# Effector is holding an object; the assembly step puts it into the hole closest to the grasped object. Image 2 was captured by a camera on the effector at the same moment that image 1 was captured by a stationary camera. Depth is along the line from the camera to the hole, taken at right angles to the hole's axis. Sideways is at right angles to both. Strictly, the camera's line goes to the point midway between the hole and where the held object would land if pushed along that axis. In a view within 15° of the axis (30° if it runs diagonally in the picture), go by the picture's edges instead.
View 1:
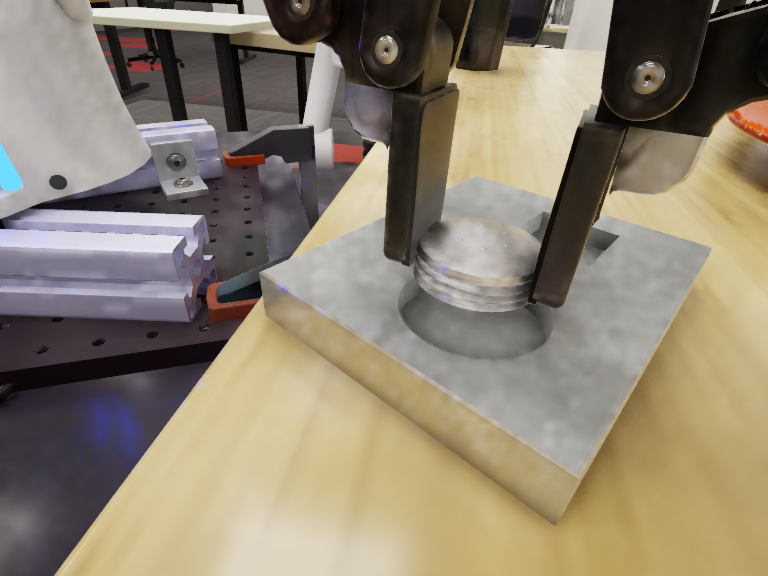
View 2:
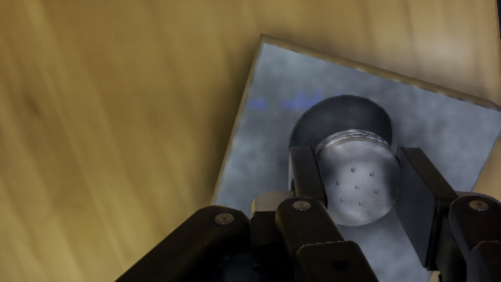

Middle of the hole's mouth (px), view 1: [474, 306]
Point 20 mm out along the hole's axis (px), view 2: [355, 172]
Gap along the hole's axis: 4.0 mm
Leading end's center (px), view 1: [475, 274]
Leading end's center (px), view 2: [351, 173]
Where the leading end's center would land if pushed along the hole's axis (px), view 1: [472, 288]
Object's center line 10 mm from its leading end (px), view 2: [357, 186]
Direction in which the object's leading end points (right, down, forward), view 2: [0.00, -0.36, 0.93]
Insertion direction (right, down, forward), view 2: [-0.02, -0.35, 0.94]
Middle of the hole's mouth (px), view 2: [343, 147]
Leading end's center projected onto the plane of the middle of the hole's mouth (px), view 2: [349, 168]
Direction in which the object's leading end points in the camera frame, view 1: [-0.05, 0.83, 0.56]
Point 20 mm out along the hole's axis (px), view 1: [488, 229]
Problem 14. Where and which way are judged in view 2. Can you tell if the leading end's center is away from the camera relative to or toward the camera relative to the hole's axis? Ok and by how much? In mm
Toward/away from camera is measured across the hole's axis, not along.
Away, 7.6 mm
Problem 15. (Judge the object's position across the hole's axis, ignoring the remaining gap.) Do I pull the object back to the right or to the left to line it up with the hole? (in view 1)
right
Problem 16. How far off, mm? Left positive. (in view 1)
1.1 mm
